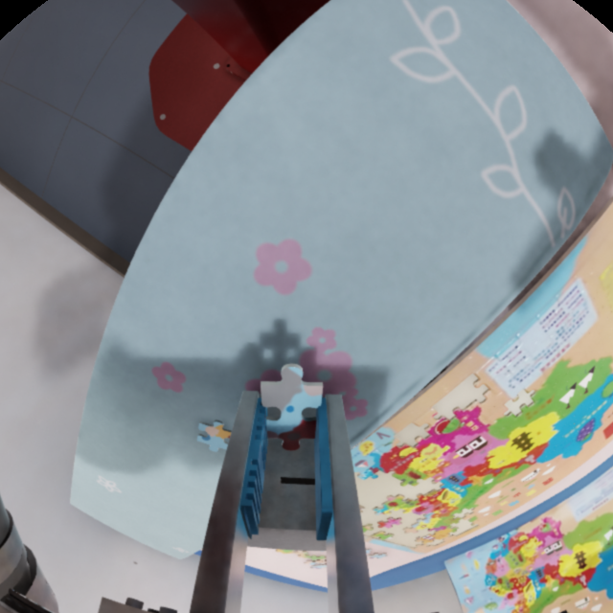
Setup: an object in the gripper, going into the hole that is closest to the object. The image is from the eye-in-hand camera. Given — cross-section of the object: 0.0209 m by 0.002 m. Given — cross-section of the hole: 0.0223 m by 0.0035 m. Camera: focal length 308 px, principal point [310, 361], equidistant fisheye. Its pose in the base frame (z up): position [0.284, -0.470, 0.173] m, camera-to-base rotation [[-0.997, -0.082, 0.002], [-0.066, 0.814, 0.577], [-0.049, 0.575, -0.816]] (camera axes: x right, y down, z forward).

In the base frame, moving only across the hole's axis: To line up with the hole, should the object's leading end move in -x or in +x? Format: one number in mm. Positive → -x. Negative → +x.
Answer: 6.3

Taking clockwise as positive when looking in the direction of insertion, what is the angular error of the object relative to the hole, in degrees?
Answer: -3°

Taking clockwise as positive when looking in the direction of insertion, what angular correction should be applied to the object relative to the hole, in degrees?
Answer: 3°

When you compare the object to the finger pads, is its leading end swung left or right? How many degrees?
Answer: 0°

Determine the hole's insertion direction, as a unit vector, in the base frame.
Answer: [-0.03, 1.00, 0.00]

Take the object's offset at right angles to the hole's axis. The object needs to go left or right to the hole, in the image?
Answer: Right

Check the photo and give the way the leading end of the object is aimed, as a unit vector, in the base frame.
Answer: [-0.02, 1.00, 0.02]

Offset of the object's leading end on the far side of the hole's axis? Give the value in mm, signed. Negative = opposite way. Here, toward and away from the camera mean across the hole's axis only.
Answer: 1.4

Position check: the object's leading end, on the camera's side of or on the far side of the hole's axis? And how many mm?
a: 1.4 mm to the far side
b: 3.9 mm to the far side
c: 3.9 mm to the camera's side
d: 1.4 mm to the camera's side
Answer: a

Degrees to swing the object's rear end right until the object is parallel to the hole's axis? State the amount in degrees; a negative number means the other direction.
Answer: -1

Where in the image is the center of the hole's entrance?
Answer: [304, 481]

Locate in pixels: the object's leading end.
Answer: [290, 449]

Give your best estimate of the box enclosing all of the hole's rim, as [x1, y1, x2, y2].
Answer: [280, 477, 329, 485]

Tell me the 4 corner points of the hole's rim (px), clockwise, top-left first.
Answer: [280, 477], [328, 478], [329, 485], [280, 483]

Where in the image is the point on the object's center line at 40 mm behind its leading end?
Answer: [292, 369]

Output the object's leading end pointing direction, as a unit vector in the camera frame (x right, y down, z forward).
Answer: [-0.05, 0.83, 0.56]

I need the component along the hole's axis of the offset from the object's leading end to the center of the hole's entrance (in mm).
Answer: 22.3 mm

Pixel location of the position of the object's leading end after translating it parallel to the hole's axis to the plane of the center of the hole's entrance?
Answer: [291, 478]
